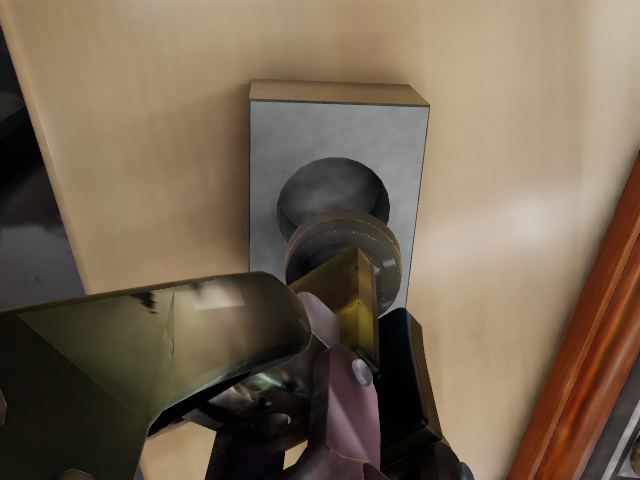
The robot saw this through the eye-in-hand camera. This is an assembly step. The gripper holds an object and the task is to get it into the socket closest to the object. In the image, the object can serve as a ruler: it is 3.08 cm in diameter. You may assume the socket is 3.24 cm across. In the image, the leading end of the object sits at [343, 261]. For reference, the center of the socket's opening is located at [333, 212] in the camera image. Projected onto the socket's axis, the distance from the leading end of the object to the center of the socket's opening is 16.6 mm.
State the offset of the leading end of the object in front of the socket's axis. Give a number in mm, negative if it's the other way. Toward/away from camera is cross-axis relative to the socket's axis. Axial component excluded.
-8

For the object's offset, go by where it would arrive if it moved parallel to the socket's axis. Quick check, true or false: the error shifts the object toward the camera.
False

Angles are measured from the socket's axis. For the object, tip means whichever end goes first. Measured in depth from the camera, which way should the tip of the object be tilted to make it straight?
Away from the camera

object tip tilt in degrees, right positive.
6

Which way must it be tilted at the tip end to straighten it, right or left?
left
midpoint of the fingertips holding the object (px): [352, 305]
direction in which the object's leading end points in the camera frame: [0.03, -0.47, 0.88]
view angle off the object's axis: 30°
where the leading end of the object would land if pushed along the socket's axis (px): [337, 236]
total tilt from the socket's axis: 7°
